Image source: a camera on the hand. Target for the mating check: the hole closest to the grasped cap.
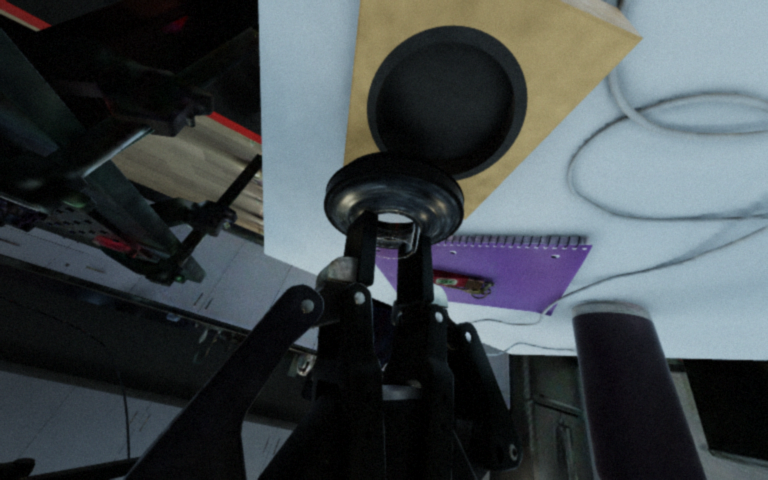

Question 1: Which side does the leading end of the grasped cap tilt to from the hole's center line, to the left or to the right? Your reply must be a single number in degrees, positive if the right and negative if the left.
-10

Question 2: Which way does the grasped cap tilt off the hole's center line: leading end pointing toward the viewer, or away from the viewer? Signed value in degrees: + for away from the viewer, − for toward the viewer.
-4

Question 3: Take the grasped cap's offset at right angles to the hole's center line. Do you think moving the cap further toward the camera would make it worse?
No

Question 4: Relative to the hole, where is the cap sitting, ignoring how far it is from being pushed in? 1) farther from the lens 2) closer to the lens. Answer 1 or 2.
1

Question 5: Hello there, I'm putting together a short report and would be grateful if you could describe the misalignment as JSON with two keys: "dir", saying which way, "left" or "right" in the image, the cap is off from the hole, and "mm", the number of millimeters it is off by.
{"dir": "left", "mm": 14}

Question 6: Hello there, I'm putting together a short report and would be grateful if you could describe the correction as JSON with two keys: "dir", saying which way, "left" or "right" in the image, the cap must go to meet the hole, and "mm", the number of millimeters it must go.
{"dir": "right", "mm": 14}
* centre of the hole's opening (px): (439, 124)
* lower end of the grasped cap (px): (394, 198)
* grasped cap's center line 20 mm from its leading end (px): (391, 227)
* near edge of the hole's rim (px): (465, 43)
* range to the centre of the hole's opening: 15.7 cm
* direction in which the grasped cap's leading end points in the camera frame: [0.09, -0.88, 0.46]
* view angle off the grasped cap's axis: 52°
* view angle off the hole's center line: 31°
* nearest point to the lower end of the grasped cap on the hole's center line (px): (427, 173)
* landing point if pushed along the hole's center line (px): (408, 152)
